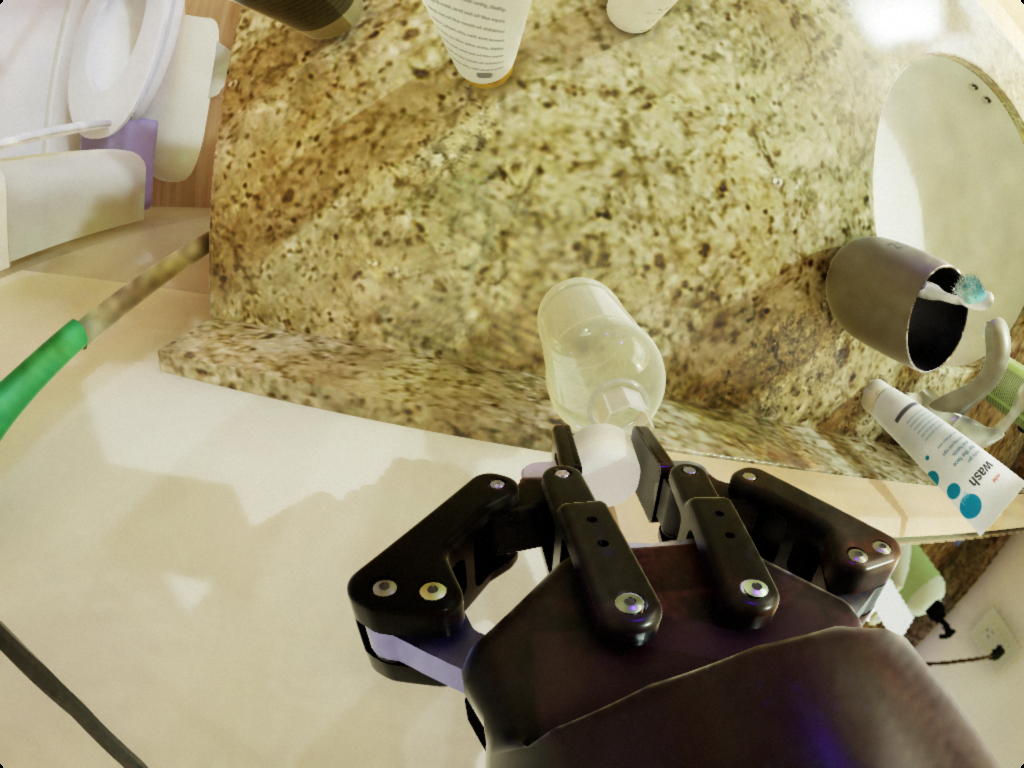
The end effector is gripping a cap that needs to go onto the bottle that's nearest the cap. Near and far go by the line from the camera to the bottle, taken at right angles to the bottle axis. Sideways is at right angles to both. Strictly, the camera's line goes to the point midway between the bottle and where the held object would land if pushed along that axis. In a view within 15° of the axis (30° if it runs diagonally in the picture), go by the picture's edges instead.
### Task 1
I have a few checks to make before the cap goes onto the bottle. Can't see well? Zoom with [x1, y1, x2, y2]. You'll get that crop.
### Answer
[450, 370, 660, 580]
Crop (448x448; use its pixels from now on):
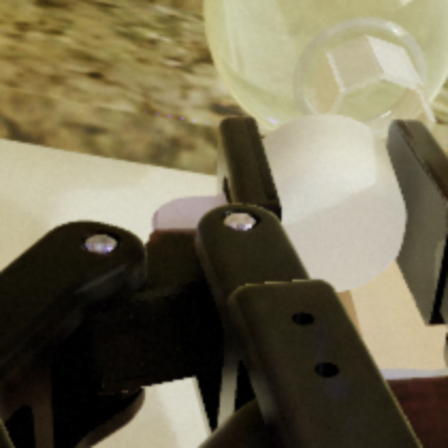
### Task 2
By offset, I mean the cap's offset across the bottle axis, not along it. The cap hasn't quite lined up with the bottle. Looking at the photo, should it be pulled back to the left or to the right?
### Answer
It should be pulled back to the right.
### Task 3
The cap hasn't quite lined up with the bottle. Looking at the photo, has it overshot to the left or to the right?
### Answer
It has overshot to the left.
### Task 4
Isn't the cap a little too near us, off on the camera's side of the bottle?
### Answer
No
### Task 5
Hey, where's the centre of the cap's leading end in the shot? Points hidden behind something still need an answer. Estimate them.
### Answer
[317, 176]
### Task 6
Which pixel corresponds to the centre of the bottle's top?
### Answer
[378, 125]
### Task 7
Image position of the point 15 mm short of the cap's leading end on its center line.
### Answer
[329, 226]
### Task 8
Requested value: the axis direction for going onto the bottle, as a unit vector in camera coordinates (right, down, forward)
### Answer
[0.01, -0.43, 0.90]
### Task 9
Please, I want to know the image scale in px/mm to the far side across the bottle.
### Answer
4.4
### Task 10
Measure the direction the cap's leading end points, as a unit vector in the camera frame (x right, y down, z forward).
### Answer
[0.03, -0.44, 0.90]
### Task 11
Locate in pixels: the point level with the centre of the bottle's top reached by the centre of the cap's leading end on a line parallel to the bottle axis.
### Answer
[313, 163]
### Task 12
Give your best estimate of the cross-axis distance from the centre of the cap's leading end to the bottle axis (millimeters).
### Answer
14.5 mm
